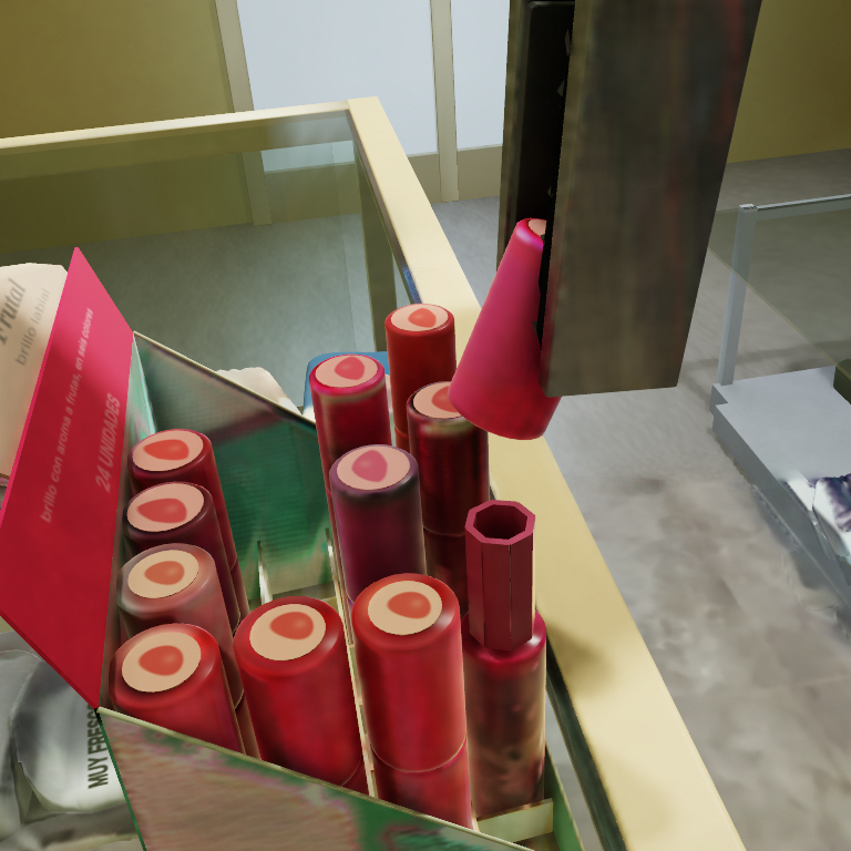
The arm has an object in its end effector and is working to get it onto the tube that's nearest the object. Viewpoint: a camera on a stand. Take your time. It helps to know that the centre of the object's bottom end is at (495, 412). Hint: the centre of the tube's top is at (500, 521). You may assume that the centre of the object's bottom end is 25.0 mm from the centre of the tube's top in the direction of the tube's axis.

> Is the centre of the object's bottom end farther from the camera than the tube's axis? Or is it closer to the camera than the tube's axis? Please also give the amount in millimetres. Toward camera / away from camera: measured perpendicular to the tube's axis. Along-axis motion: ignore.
Closer, 2.6 mm

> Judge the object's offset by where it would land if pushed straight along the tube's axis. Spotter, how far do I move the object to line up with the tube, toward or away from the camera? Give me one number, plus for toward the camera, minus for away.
-2.6 mm

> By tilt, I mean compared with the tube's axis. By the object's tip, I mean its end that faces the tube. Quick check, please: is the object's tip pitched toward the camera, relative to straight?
Yes

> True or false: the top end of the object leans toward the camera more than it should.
False

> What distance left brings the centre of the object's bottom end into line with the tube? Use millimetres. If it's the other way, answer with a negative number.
-0.3

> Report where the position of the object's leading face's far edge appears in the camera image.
(493, 388)

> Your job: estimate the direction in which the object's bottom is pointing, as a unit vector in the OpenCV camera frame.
[-0.34, 0.83, 0.45]

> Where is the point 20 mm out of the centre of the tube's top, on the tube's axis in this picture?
(498, 428)

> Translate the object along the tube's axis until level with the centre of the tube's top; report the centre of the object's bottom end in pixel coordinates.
(498, 530)

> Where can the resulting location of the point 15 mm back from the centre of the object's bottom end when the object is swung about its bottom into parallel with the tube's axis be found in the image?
(493, 329)

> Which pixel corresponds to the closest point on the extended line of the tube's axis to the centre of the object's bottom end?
(497, 403)
